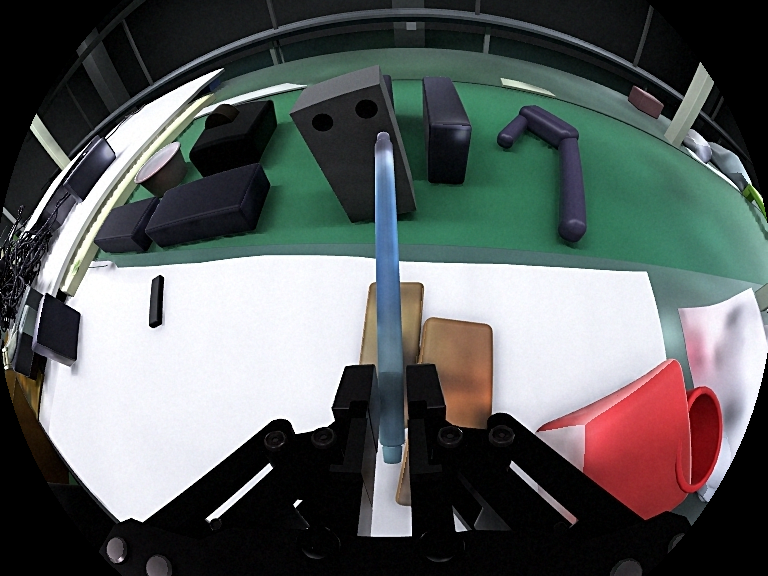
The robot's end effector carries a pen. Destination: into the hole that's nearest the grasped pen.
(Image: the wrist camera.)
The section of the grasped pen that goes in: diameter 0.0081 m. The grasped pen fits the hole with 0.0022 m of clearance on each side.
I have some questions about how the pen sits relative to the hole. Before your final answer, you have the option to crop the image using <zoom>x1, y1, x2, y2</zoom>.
<zoom>330, 80, 450, 200</zoom>
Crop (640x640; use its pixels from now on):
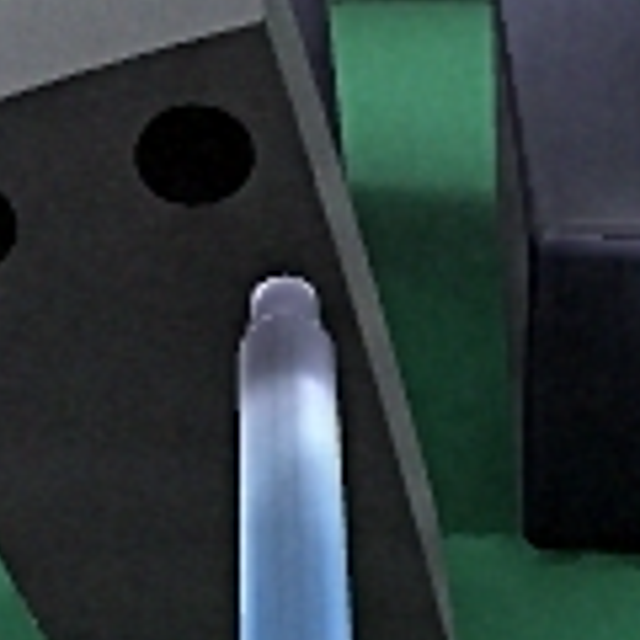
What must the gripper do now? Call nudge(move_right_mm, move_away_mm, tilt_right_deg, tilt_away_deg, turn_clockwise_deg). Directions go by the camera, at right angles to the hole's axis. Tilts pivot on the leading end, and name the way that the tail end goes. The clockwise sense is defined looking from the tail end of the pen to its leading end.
nudge(-8.8, -1.2, -1, -10, 0)
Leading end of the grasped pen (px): (284, 299)
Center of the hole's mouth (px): (194, 156)
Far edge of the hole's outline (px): (194, 206)
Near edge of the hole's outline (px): (194, 103)
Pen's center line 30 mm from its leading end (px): (292, 549)
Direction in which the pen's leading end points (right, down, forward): [-0.02, -0.95, 0.30]
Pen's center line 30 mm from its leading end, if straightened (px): (291, 499)
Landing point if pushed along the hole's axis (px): (279, 166)
